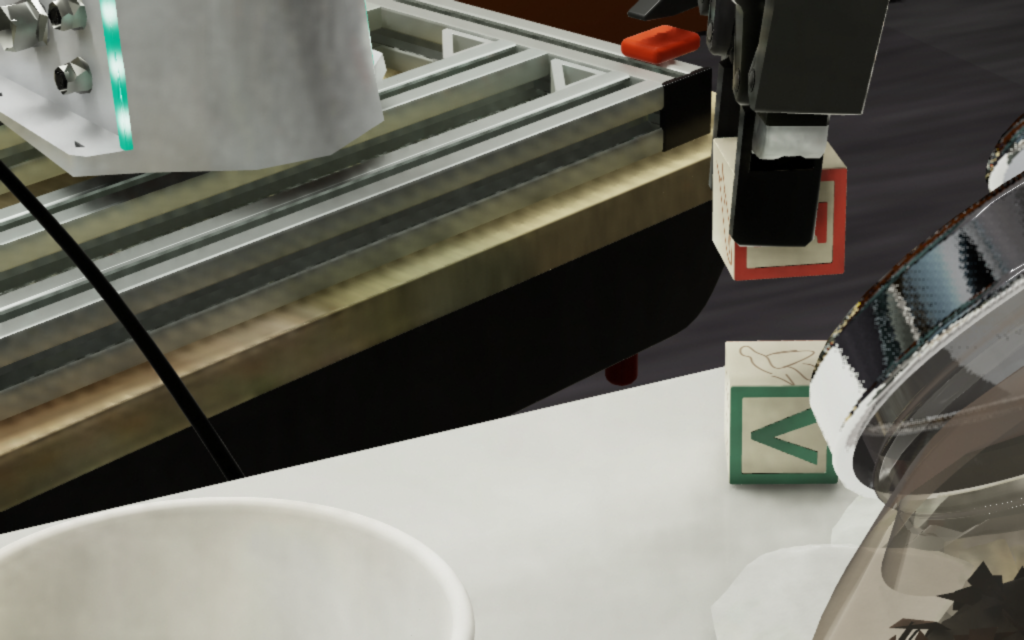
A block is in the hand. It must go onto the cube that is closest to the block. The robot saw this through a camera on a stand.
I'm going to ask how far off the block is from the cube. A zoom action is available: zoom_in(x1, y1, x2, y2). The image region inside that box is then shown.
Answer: zoom_in(630, 90, 930, 390)
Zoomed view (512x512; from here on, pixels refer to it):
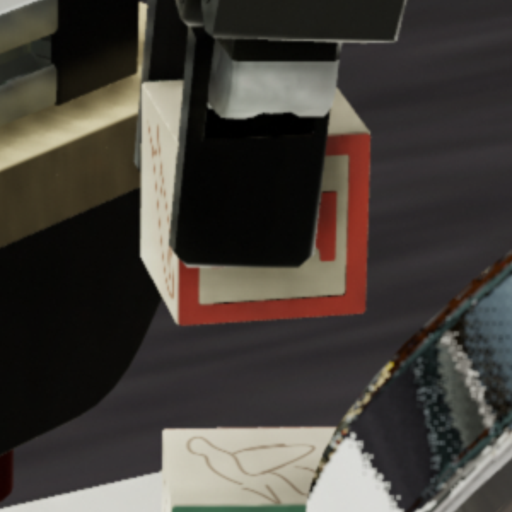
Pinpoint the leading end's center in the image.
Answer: (251, 285)
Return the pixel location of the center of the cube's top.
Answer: (259, 464)
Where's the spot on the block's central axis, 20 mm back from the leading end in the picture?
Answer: (253, 164)
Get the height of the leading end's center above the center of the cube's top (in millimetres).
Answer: 31 mm
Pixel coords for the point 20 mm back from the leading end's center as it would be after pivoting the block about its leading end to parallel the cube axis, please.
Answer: (253, 165)
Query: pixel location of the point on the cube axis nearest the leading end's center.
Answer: (262, 282)
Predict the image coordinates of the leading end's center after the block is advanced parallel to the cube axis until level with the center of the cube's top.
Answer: (247, 468)
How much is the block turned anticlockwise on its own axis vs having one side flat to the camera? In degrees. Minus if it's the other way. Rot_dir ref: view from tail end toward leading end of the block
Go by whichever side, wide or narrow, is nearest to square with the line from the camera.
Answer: 13
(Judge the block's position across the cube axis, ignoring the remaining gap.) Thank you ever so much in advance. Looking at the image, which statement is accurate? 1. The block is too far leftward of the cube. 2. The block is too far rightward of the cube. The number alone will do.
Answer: 1
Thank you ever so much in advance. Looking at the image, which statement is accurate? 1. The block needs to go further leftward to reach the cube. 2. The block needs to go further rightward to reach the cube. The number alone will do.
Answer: 2
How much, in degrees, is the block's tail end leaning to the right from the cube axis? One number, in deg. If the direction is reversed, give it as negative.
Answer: 0
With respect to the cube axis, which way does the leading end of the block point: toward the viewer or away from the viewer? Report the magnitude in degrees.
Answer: toward, 1°
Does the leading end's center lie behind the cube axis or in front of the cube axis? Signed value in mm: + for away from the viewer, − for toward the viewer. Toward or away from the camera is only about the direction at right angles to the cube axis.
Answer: -1
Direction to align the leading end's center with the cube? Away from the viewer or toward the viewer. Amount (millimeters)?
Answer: away, 1 mm
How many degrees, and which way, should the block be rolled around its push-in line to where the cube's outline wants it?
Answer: 9° clockwise.
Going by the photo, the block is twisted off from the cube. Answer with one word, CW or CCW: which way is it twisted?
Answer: CCW
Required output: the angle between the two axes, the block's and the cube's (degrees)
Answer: 1°
